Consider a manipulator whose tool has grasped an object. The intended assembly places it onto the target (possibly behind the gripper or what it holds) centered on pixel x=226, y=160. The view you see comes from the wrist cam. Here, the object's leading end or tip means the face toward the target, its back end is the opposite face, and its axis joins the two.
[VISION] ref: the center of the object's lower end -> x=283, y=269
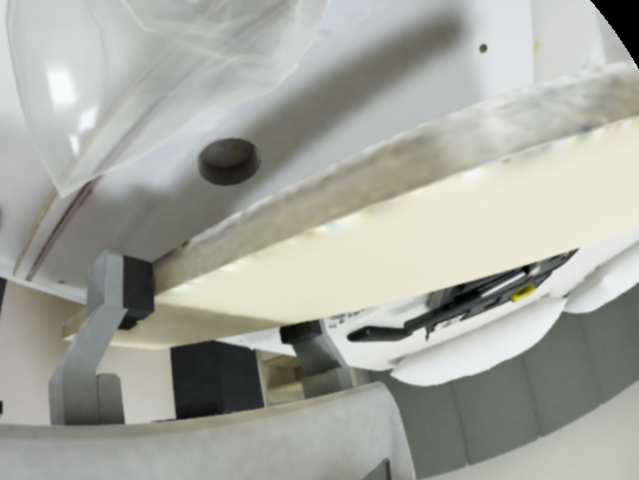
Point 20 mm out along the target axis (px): x=230, y=189
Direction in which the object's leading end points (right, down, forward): [-0.06, -0.95, 0.30]
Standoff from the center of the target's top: 62.6 mm
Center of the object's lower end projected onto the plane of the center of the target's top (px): x=256, y=153

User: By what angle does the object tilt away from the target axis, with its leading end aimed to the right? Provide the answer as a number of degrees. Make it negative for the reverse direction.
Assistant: 6.3

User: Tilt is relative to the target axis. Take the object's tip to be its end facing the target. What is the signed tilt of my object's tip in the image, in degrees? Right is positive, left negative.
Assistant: 6.3°

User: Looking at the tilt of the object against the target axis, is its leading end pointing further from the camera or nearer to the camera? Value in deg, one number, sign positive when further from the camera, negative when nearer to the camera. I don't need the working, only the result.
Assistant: -8.3
